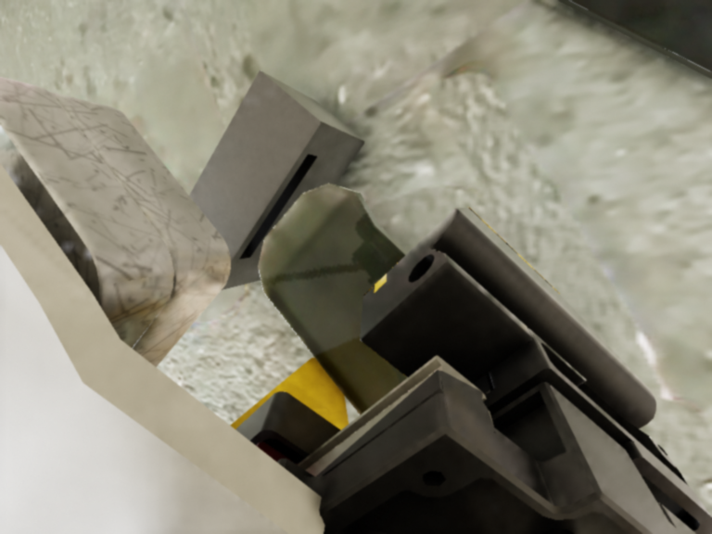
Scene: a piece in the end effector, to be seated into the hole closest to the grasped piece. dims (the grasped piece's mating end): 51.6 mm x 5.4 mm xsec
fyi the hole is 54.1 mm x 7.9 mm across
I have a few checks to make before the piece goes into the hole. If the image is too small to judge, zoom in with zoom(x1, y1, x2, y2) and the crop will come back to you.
zoom(160, 100, 420, 360)
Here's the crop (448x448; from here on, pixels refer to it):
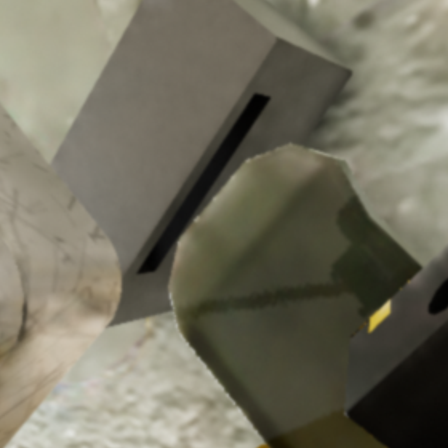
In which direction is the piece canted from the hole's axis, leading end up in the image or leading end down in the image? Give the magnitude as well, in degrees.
Up, 5.5°
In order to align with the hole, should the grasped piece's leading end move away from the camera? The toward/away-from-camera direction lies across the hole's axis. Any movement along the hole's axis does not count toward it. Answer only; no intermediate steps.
Yes
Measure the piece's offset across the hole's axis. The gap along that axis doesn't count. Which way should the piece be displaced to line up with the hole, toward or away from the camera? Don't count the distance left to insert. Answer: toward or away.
away
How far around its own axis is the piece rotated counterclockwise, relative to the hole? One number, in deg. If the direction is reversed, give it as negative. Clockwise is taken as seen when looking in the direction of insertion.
1.3
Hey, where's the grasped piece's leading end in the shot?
(214, 202)
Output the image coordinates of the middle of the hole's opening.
(201, 188)
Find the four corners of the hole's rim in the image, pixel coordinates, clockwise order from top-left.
(254, 92), (271, 97), (155, 271), (135, 274)
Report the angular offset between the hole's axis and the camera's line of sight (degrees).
64.7°
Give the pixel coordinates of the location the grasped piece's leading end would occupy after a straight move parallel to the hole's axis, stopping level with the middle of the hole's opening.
(193, 182)
